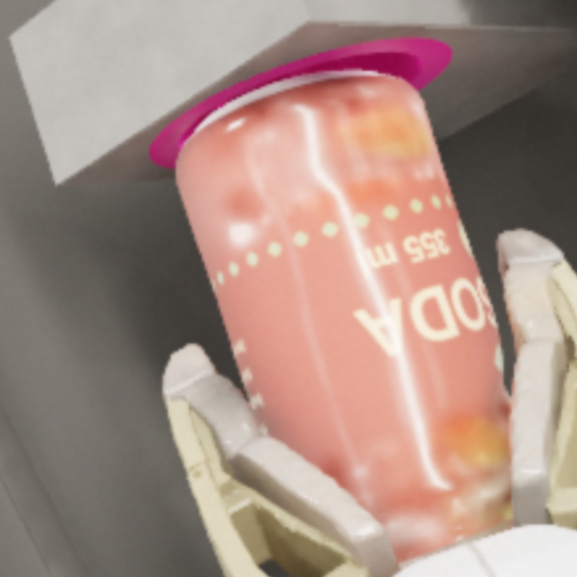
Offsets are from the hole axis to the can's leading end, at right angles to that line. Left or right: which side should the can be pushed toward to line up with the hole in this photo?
right
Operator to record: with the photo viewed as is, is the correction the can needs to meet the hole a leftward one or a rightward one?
Rightward
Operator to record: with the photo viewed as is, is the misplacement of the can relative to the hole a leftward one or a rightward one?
Leftward
